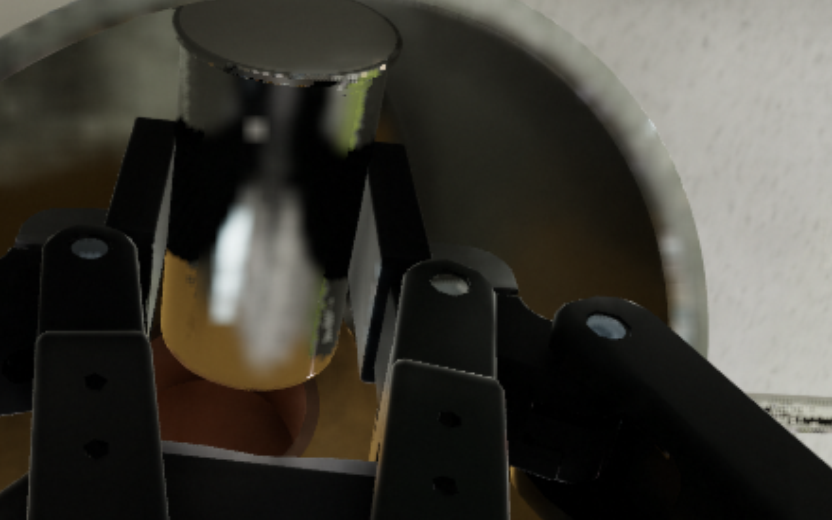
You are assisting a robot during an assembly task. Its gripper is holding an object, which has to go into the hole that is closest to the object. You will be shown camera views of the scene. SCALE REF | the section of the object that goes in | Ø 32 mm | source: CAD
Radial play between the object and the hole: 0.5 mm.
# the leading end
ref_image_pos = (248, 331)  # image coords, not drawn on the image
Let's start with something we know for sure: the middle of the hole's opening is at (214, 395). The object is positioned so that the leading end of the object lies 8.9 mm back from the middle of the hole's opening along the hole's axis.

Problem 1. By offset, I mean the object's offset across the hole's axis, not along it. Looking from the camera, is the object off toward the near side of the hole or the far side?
Far side
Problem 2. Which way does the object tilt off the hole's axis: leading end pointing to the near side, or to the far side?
near side
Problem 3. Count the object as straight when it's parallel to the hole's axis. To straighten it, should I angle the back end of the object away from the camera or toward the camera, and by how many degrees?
Toward the camera, 12 degrees
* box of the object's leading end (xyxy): [160, 276, 337, 394]
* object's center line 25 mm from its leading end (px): (263, 216)
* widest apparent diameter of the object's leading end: 177 px
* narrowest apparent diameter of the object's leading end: 117 px
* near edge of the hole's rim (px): (204, 478)
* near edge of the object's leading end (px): (243, 393)
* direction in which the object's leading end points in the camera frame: [-0.09, 0.87, 0.49]
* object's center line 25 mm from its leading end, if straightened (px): (260, 237)
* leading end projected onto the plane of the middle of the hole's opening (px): (245, 360)
